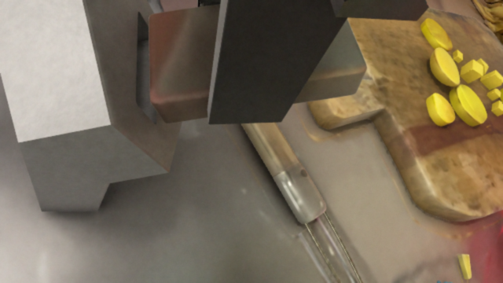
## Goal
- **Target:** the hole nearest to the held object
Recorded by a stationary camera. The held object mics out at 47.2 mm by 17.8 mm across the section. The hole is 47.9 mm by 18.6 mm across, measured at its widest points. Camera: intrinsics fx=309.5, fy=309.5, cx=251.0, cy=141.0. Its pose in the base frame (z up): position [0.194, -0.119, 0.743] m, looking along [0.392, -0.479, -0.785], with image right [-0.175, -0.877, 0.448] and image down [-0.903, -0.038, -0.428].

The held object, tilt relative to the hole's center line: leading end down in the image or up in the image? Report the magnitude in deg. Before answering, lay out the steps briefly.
Leading end at (154, 68)
50 mm back along its center line: (270, 50)
If it were straight, that would be at (270, 44)
The difference has a component of 5.6 px down in the image
At about 2.47 px/mm, that's 5.6 / 2.47 = 2.3 mm
Its rear end leans asin(2.3 / 50) = 3° that way, so its leading end points up in the image
Answer: up, 3 degrees
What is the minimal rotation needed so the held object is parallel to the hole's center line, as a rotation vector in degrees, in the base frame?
[-4, 0, 0]
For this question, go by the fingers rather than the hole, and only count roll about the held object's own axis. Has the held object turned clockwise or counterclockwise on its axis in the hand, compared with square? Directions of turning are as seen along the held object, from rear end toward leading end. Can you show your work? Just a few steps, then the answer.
Across its leading end, its midline runs from (154, 28) to (155, 114)
Square in the fingers, that would run from (153, 27) to (155, 115)
So it's rolled about 2° clockwise
Answer: clockwise
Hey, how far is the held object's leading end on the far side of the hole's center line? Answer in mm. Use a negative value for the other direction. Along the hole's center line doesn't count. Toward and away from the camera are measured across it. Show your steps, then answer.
Leading end at (154, 68), hole at (147, 66)
Gap along the axis ≈ 2.6 mm
Pushed straight in, it lands at (148, 69)
Its miss has a component of 0.9 px away from the camera
Scale that way ≈ 0.79 px/mm
Offset = 0.9 / 0.79 = 1.1 mm
Answer: +1.1
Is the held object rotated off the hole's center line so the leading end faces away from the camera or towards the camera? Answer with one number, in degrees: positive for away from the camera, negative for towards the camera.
-3
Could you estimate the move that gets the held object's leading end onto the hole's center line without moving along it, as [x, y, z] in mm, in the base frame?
[0.2, 0.9, 1.3]
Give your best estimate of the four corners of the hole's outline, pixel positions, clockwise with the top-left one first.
(138, 8), (156, 39), (156, 126), (135, 103)
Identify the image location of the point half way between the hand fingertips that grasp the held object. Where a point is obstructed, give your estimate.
(236, 53)
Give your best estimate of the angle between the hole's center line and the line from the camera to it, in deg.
71 degrees
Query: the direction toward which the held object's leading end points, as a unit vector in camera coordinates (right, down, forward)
[-0.99, 0.15, 0.00]
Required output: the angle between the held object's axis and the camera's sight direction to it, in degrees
75 degrees
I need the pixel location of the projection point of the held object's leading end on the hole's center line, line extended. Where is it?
(153, 65)
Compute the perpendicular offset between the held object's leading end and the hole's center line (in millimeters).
1.6 mm
